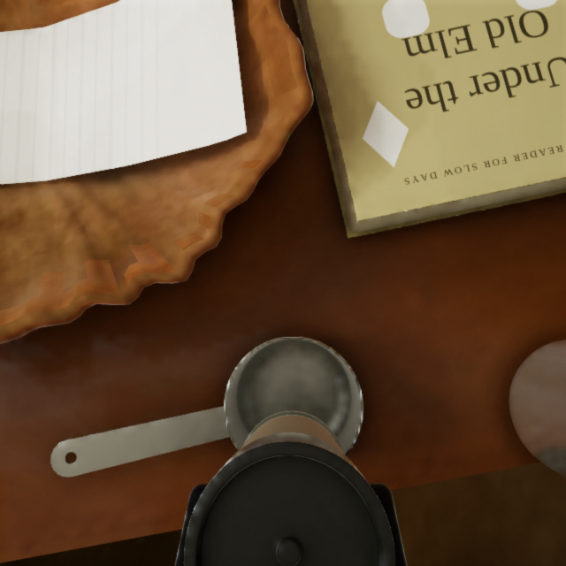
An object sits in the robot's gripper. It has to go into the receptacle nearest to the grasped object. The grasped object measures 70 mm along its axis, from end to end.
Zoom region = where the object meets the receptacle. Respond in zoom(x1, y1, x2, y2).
zoom(110, 246, 430, 566)
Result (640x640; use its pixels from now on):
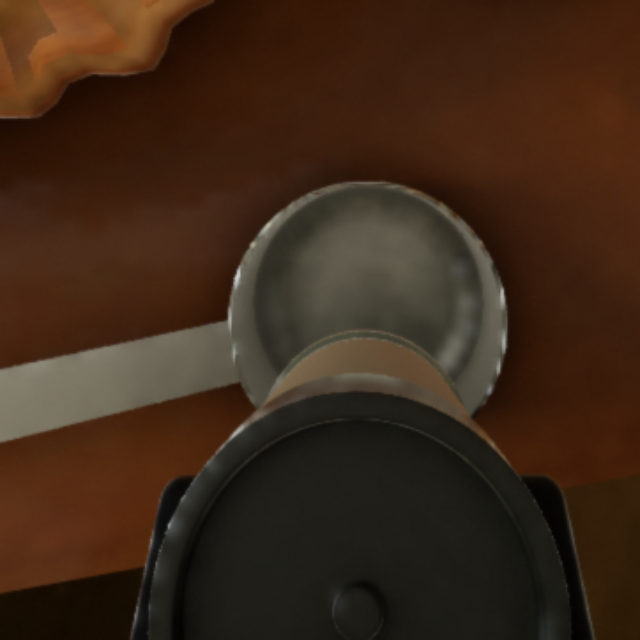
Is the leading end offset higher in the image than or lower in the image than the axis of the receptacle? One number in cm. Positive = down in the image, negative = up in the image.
1.29
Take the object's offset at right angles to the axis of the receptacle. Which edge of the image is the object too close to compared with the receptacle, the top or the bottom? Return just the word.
bottom
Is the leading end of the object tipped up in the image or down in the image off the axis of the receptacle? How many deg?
down, 8.1 deg
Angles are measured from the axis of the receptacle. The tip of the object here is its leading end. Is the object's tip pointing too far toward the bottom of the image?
Yes
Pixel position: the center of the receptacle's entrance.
[366, 321]
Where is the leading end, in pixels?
[364, 438]
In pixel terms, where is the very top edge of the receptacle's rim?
[366, 184]
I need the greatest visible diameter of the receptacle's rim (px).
279 px
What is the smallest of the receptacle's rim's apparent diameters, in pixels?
269 px
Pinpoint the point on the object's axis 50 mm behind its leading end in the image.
[361, 535]
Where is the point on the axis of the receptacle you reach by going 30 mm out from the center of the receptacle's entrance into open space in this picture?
[364, 359]
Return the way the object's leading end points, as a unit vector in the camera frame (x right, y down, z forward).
[0.03, 0.25, 0.97]
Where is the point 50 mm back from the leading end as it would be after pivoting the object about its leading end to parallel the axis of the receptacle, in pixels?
[357, 614]
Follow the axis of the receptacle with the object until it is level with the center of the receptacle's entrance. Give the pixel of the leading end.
[366, 390]
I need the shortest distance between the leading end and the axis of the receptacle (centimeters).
1.29 cm
